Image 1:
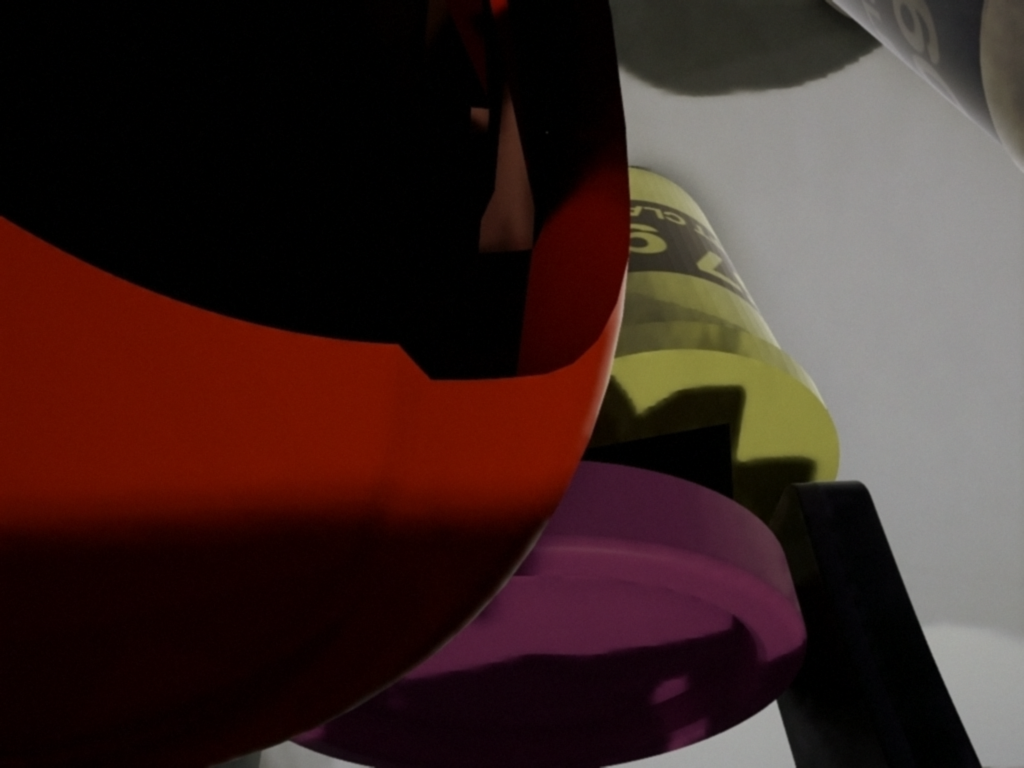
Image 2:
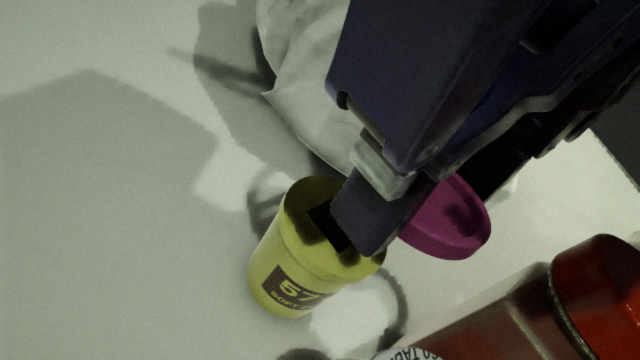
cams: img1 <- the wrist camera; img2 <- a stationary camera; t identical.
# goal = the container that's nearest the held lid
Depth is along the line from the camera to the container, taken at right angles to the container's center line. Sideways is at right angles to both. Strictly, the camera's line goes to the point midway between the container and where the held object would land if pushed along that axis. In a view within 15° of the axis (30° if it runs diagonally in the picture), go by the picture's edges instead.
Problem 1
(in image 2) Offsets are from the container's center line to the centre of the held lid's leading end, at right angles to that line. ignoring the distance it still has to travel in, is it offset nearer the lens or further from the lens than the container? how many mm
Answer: further from the lens, 14.2 mm

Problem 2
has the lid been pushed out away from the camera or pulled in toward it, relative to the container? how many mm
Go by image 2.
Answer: pushed out away from the camera, 14.2 mm

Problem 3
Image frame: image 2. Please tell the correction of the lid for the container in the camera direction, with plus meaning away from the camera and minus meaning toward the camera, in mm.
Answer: -14.2 mm

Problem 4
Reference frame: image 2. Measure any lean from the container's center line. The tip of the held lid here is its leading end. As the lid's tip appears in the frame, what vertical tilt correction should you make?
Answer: Tip tilted up

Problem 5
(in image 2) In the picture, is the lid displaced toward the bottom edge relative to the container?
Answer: Yes
